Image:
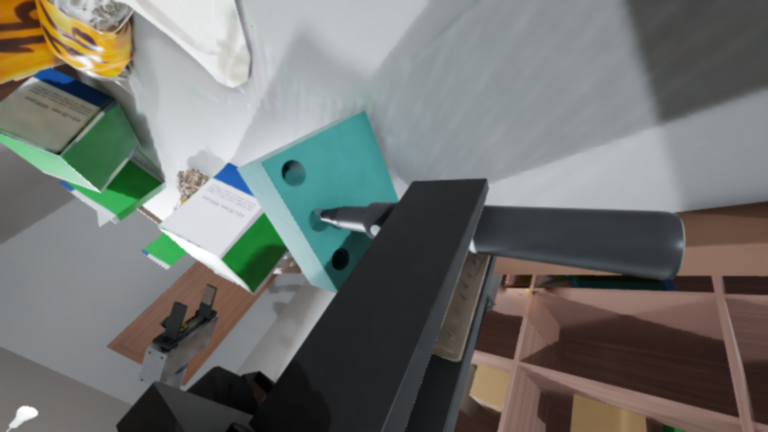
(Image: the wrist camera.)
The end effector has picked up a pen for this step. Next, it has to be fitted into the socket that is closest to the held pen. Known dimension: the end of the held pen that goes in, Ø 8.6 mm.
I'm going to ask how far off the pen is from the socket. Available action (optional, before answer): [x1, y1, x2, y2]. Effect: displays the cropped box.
[290, 180, 390, 280]
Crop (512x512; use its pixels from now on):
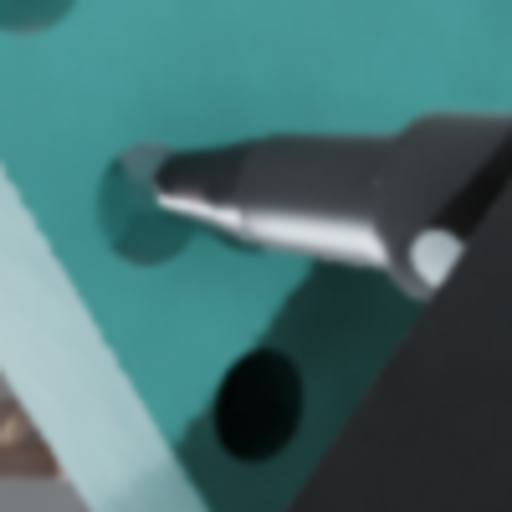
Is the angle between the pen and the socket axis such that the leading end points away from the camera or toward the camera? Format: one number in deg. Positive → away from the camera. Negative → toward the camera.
-3.7
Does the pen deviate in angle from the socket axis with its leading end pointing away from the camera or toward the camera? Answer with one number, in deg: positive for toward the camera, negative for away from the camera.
3.7
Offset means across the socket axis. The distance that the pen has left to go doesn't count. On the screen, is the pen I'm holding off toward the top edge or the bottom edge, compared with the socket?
top
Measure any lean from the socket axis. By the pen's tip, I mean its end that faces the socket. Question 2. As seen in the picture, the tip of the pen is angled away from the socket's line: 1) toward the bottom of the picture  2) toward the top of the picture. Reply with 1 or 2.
2
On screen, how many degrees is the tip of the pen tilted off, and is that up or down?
1.8°, up
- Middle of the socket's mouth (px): (150,204)
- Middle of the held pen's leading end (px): (157,180)
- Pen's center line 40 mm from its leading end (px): (475,207)
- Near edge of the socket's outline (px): (96,202)
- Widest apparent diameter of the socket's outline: 124 px
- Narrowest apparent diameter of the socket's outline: 104 px
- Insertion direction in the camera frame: [-0.75, -0.02, 0.66]
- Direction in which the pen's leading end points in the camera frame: [-0.79, -0.06, 0.61]
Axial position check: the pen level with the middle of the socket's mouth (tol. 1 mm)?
Yes
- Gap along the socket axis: 0.5 mm
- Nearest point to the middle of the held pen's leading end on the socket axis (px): (153,204)
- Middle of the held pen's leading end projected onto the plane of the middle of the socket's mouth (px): (155,180)
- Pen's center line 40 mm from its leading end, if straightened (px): (455,191)
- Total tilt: 4.1 degrees
